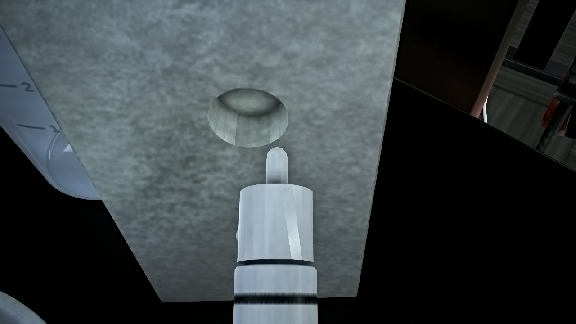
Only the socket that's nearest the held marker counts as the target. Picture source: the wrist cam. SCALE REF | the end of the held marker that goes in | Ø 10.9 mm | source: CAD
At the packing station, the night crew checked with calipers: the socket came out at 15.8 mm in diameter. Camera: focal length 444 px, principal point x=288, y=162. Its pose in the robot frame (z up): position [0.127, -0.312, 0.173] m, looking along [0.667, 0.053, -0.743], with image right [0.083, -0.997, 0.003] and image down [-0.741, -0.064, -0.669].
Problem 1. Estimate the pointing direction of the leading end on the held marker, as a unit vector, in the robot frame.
[0.91, 0.07, 0.41]
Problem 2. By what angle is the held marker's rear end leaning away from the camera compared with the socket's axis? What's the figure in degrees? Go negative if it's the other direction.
24
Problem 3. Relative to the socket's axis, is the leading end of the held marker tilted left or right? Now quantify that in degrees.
Left, 1°
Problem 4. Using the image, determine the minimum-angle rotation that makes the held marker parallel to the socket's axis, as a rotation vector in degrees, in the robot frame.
[-2, 24, 1]
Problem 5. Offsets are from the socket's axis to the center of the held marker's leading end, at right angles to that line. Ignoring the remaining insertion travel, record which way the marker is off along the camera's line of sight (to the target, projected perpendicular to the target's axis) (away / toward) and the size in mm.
Toward, 9.6 mm
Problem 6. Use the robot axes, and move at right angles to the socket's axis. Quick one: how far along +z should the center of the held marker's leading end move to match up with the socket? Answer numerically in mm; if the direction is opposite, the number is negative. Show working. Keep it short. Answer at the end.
Move right ≈ -5.3 mm, along [0.09, -0.99, -0.07]
Move farther from the camera ≈ 9.6 mm, along [-0.01, 0.07, -1.00]
z: -5.3 × -0.07 + 9.6 × -1.0 = -9.2 mm
Final answer: -9.2
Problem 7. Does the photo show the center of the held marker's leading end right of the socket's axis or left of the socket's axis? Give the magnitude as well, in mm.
Right, 5.3 mm
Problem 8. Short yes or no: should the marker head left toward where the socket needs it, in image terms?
Yes
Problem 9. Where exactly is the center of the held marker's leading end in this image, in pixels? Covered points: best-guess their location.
x=277, y=147
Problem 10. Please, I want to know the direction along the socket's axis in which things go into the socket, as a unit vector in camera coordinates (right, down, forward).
[-0.01, -0.74, 0.67]
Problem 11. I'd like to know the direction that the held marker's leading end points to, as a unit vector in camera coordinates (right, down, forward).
[0.00, -0.95, 0.31]
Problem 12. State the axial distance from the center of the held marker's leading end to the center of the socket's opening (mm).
16.5 mm
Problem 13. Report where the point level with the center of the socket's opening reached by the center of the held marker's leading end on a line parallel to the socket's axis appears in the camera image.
x=277, y=82
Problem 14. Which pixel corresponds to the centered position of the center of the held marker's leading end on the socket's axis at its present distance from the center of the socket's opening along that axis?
x=243, y=184
